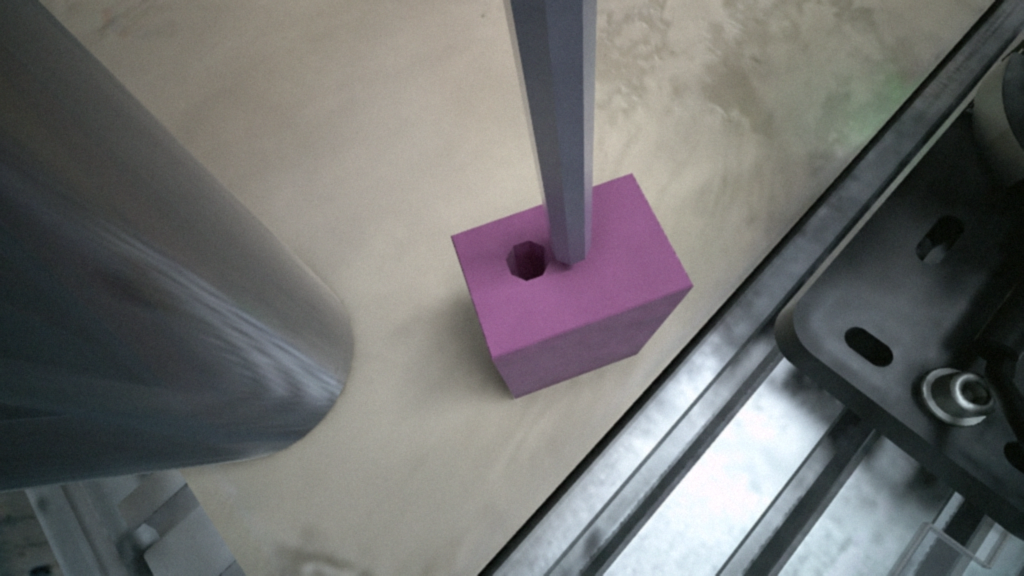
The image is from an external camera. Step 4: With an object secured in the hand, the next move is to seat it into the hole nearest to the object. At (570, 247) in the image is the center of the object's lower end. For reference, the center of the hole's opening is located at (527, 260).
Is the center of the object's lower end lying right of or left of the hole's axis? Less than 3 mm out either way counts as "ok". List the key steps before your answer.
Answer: Leading end at (570, 247), hole at (527, 260)
Gap along the axis ≈ 3.0 mm
Pushed straight in, it lands at (570, 254)
Its miss has a component of 42.5 px right
Scale that way ≈ 5.35 px/mm
Offset = 42.5 / 5.35 = 7.9 mm
=> Right
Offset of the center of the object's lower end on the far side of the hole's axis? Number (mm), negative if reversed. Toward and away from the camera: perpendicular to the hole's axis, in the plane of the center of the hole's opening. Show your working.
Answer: Leading end at (570, 247), hole at (527, 260)
Gap along the axis ≈ 3.0 mm
Pushed straight in, it lands at (570, 254)
Its miss has a component of 4.9 px away from the camera
Scale that way ≈ 4.86 px/mm
Offset = 4.9 / 4.86 = 1.0 mm
=> 1.0
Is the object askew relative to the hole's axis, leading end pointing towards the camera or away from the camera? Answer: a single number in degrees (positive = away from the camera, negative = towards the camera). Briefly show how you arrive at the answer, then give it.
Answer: If it were straight, the object would be seen about 26° from end-on
It's seen about 23° from end-on
Its upper end leans 26 - 23 = 3° towards the camera, so its leading end points away from the camera
=> 3
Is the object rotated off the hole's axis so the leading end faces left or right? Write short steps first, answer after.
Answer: Leading end at (570, 247)
30 mm back along its center line: (562, 150)
If it were straight, that would be at (581, 137)
The difference has a component of 19.4 px left
At about 8.51 px/mm, that's 19.4 / 8.51 = 2.3 mm
Its upper end leans asin(2.3 / 30) = 4° that way, so its leading end points right
=> Right
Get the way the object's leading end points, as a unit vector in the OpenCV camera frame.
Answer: [0.16, 0.30, 0.94]
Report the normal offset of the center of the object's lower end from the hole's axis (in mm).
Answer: 8.0 mm
